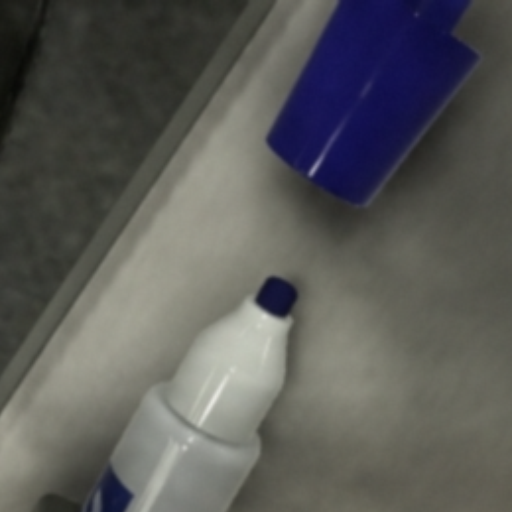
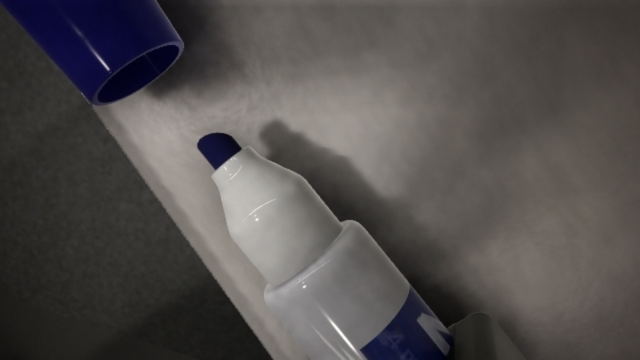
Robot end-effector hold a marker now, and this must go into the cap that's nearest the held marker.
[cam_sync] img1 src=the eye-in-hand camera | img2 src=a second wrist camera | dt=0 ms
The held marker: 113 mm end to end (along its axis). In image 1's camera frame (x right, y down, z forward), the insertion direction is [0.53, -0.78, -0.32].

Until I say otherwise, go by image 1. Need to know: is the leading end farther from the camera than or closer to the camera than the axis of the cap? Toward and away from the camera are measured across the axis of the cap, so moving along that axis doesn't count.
Closer

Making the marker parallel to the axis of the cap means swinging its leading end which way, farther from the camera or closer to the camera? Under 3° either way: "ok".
ok

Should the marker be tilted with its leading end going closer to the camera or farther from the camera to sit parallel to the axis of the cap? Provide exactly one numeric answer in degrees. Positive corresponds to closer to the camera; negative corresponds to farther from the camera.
1
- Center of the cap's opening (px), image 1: (316, 172)
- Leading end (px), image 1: (287, 279)
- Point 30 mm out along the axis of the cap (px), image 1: (194, 359)
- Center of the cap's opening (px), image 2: (139, 74)
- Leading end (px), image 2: (204, 136)
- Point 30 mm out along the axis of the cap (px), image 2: (266, 239)
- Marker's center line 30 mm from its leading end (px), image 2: (341, 304)
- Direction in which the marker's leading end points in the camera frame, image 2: [-0.63, -0.78, -0.06]
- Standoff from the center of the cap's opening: 12.9 mm
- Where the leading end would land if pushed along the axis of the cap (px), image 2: (145, 58)
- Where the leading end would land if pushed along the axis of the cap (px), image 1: (343, 195)

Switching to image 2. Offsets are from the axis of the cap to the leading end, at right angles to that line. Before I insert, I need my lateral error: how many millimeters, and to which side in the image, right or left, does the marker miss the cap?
1.9 mm, right
